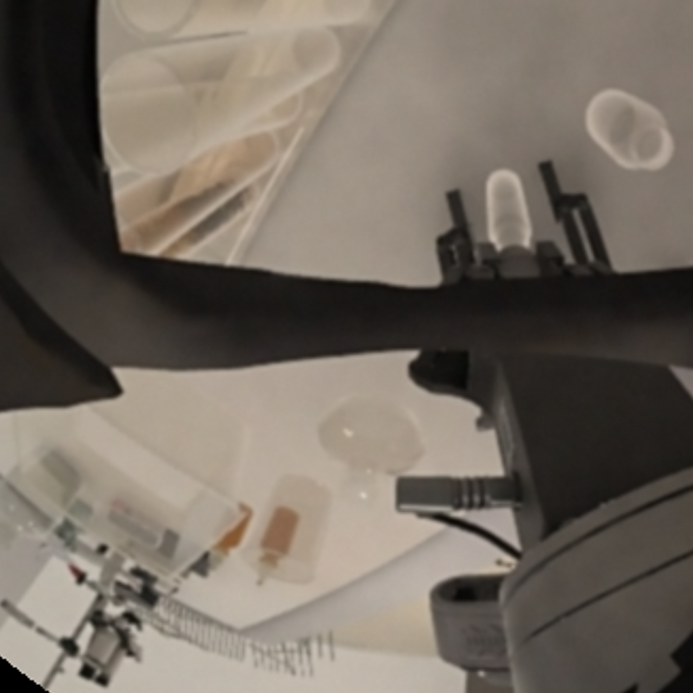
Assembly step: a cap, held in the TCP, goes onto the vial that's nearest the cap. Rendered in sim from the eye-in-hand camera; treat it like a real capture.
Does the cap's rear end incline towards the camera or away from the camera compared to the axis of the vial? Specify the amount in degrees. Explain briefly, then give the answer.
Leading end at x=513, y=264
10 mm back along its center line: x=517, y=274
If it were straight, that would be at x=514, y=275
The difference has a component of 0.7 px towards the camera
At about 1.95 px/mm, that's 0.7 / 1.95 = 0.4 mm
Its rear end leans asin(0.4 / 10) = 2° that way, so its leading end points away from the camera
Answer: 2 degrees towards
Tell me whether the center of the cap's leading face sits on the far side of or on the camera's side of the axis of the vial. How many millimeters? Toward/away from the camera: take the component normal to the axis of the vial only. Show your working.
Leading end at x=513, y=264, vial at x=511, y=245
Gap along the axis ≈ 3.0 mm
Pushed straight on, it lands at x=512, y=261
Its miss has a component of 15.9 px away from the camera
Scale that way ≈ 1.92 px/mm
Offset = 15.9 / 1.92 = 8.3 mm
Answer: 8.3 mm to the far side
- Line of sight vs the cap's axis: 28 degrees
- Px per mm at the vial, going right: 2.2
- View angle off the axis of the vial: 27 degrees
